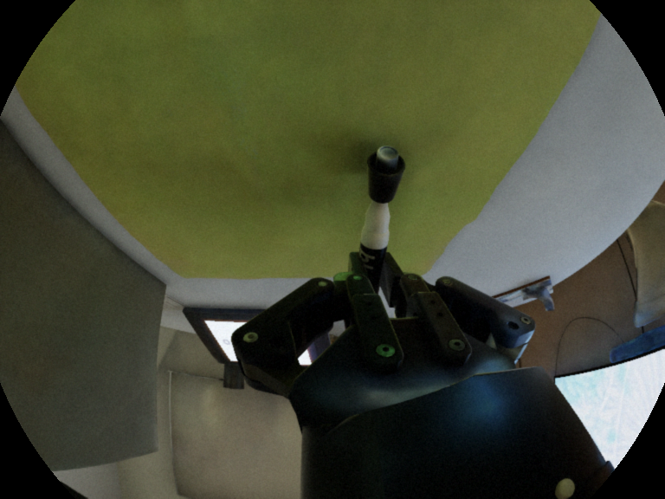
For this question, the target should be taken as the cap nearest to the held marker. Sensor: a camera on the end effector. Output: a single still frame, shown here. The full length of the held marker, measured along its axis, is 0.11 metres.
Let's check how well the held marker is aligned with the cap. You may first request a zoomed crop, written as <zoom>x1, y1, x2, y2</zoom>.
<zoom>320, 160, 420, 260</zoom>
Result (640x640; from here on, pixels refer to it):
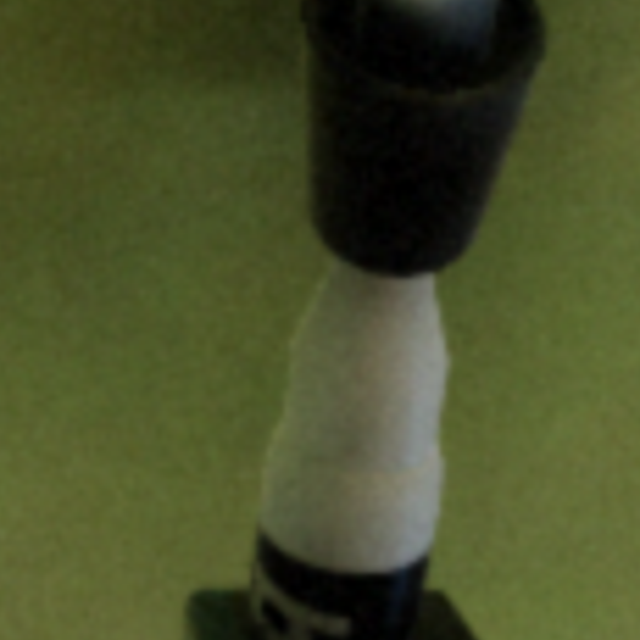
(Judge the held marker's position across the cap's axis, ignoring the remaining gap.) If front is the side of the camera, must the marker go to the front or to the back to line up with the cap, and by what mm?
To the back, 2.3 mm.
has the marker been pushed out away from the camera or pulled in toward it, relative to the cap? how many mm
pulled in toward the camera, 2.3 mm
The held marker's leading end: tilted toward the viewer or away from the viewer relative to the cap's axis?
away
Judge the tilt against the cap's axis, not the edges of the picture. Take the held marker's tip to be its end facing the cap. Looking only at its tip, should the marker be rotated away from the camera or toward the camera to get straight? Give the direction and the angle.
Toward the camera, 28°
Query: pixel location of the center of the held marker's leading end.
(383, 253)
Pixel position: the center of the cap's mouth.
(393, 208)
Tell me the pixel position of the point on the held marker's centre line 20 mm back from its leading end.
(357, 446)
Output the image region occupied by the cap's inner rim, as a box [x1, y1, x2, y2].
[309, 147, 476, 274]
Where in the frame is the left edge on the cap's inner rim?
(310, 193)
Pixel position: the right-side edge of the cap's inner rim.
(476, 224)
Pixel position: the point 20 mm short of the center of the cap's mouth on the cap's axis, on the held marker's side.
(369, 340)
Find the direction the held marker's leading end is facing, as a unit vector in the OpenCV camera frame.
[0.03, -0.81, -0.59]
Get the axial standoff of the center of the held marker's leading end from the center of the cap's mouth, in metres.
0.0035
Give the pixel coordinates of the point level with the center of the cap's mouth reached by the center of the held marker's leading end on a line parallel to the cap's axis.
(387, 228)
